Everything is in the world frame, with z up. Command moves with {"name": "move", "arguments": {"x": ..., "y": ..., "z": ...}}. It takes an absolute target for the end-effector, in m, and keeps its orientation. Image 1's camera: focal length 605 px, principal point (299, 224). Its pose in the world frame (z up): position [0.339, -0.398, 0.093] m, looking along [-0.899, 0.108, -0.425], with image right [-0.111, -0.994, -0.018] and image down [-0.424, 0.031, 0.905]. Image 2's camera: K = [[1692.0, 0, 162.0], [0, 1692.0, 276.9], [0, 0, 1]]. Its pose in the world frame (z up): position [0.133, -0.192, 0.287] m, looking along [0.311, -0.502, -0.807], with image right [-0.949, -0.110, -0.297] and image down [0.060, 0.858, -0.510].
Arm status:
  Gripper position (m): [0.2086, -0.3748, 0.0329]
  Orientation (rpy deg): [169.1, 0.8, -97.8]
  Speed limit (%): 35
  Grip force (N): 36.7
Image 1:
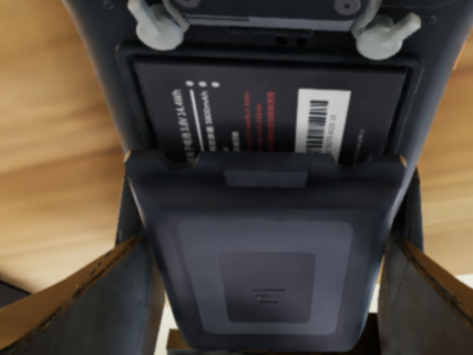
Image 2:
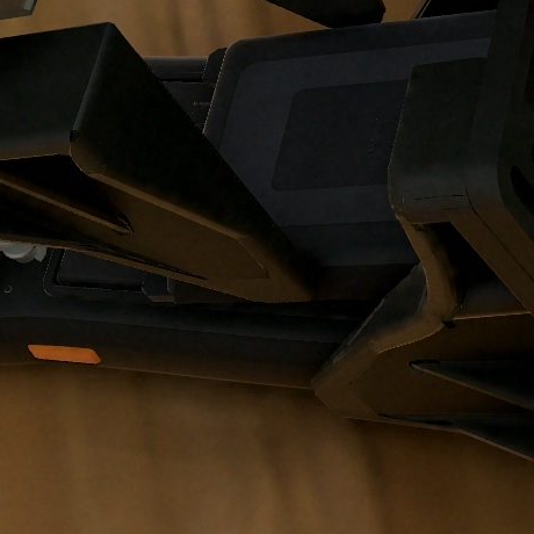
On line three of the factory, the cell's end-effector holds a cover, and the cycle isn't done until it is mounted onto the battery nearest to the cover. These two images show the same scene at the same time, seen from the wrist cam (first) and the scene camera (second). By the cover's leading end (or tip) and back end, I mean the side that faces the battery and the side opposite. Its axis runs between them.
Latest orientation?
[169.1, 0.8, -97.8]
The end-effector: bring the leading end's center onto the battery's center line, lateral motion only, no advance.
{"name": "move", "arguments": {"x": 0.2384, "y": -0.3796, "z": 0.0329}}
